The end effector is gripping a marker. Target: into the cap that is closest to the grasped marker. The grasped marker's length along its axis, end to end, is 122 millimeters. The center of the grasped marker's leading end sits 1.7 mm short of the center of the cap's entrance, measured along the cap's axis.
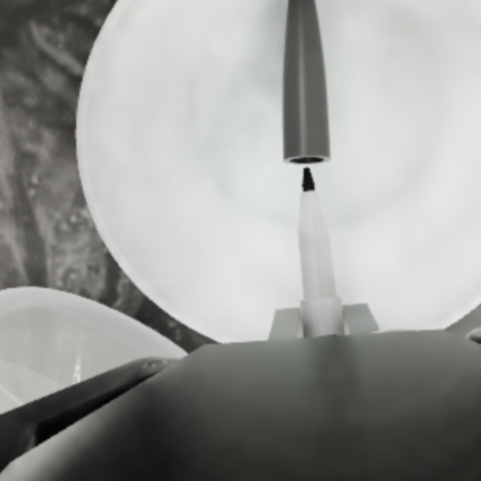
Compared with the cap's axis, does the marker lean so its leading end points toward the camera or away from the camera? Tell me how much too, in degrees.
Away, 1°
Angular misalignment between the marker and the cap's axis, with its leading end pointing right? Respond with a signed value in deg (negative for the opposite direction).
-4
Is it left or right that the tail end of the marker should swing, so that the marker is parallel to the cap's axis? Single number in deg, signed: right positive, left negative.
-4
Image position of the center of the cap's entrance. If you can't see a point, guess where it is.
[307, 160]
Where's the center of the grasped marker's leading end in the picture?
[306, 166]
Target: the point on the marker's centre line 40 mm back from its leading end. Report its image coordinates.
[322, 318]
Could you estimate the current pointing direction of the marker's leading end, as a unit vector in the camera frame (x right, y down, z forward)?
[-0.09, -0.98, 0.18]
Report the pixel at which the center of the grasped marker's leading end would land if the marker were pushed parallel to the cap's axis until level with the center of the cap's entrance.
[306, 160]
